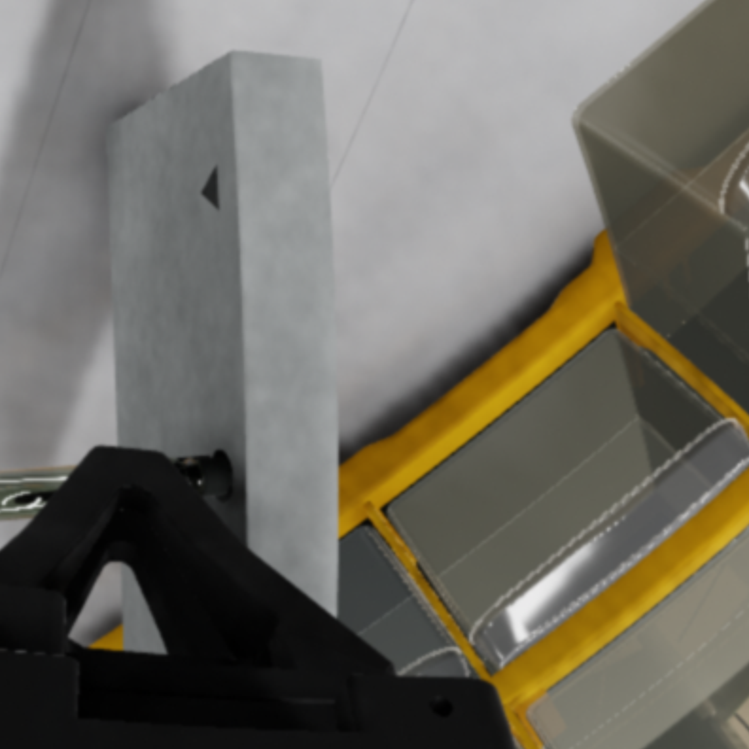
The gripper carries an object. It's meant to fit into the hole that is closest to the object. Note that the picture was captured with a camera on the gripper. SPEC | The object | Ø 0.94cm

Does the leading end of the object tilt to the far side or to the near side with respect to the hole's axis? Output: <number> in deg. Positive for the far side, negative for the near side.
-1
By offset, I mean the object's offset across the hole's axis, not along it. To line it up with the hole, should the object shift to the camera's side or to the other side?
the other side
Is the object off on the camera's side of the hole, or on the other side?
the camera's side
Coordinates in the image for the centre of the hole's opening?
(221, 475)
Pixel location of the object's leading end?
(223, 475)
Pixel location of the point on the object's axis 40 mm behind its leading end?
(30, 493)
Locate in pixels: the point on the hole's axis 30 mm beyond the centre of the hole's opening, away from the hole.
(81, 488)
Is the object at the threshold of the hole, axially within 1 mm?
yes
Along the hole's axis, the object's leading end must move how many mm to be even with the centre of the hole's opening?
0.6 mm
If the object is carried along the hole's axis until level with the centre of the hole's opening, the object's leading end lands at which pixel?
(226, 475)
